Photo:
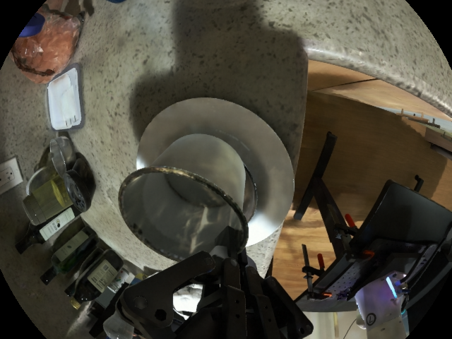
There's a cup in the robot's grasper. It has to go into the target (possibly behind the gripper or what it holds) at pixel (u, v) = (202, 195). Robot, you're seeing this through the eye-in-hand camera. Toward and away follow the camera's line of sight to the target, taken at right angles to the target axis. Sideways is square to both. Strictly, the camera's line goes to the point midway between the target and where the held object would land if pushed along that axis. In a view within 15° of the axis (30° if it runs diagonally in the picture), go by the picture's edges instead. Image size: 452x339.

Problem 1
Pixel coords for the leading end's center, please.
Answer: [202, 174]
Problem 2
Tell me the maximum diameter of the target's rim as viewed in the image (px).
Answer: 103 px
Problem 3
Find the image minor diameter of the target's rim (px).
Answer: 82 px
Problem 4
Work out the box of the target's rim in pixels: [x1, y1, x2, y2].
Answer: [158, 144, 255, 234]
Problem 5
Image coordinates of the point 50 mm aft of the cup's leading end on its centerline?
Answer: [188, 204]
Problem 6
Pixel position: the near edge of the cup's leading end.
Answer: [226, 142]
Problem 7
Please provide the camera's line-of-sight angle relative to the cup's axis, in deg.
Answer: 34°
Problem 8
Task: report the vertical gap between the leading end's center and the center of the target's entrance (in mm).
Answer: 10 mm
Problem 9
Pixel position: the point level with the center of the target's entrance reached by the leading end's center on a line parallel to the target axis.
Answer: [205, 170]
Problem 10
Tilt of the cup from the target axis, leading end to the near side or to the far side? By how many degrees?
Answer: 0°
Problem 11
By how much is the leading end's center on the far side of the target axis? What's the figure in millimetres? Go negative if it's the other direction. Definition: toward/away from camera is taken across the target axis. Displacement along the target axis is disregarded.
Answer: -31
